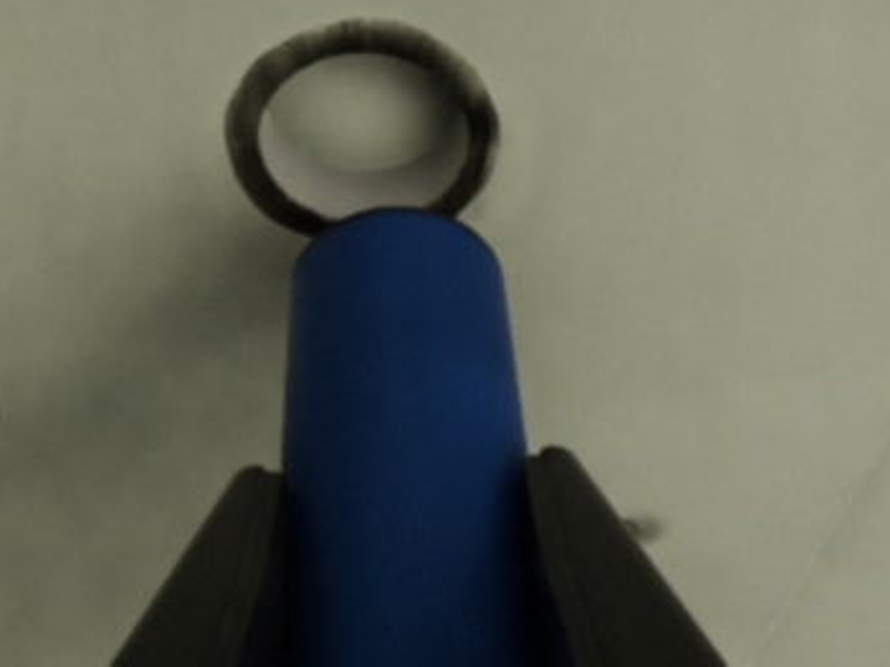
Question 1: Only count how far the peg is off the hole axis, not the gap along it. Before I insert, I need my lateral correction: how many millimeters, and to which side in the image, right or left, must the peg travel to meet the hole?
2 mm, left

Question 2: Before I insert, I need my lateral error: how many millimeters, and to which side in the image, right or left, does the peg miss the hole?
2 mm, right

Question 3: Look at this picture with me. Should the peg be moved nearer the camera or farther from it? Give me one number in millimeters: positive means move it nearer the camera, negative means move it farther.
+2 mm

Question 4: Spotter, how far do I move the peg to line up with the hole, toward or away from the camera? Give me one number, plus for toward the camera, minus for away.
+2 mm

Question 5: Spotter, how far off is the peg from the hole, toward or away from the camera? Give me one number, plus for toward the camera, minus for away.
-2 mm
